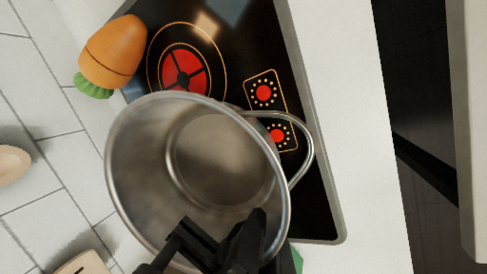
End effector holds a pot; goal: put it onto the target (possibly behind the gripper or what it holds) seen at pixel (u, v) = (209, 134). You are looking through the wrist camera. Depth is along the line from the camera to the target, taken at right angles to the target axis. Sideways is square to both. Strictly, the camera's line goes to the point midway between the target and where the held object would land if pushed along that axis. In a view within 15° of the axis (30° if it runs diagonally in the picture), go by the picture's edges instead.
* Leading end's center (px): [218, 162]
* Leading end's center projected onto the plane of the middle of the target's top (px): [227, 154]
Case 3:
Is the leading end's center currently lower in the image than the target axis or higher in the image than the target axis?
Lower
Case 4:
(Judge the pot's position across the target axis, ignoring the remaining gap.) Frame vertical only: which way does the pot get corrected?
Toward the top
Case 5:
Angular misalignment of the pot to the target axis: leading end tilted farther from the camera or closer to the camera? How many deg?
Farther, 9°
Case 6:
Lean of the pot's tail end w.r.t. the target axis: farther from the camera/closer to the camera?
Closer
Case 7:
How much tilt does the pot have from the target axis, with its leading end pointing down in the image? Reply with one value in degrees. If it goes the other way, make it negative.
+1
